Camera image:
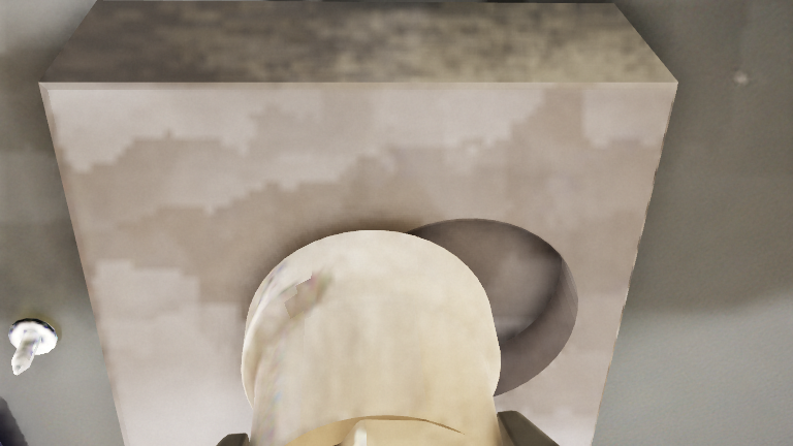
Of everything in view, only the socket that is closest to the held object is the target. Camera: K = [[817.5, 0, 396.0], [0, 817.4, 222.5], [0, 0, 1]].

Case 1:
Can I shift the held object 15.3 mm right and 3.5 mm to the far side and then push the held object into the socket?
No. Swing the held object's rear end 2° to the far side, pivoting on its leading end. Then make that move, and push it straight in.
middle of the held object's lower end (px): (370, 331)
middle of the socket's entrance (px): (459, 318)
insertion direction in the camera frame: [-0.06, -0.56, 0.82]
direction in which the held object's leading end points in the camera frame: [-0.06, -0.53, 0.85]
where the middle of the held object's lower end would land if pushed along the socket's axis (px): (369, 314)
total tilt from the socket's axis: 2°
